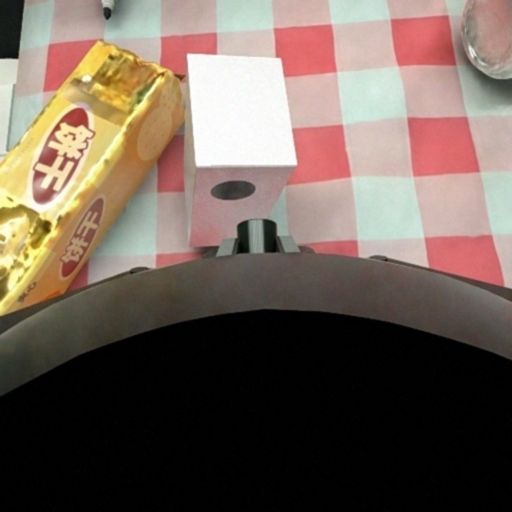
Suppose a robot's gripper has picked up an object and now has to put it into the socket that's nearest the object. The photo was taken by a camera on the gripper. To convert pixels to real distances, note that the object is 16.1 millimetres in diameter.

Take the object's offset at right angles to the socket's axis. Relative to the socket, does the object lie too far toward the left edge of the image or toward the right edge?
It lies too far toward the right edge.

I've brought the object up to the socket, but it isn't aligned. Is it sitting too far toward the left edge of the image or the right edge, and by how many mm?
The right edge, 8.0 mm

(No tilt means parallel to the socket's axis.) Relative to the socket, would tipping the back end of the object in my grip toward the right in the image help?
Yes

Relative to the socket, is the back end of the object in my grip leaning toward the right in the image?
No

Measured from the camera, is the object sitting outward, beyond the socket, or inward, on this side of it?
Inward

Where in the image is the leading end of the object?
[256, 225]

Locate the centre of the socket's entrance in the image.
[233, 190]

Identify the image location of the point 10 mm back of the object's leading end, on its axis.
[257, 249]

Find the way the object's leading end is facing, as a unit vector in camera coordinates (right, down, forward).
[-0.05, -0.96, 0.27]

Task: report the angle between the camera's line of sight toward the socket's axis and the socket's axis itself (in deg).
65

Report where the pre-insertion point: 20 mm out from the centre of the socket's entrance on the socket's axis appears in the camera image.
[237, 236]

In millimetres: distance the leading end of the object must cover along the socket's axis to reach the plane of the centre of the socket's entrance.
17.7 mm

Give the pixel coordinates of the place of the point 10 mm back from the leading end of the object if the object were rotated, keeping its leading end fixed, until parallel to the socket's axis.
[259, 249]

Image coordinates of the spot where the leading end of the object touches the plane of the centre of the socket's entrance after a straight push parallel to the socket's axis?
[251, 185]
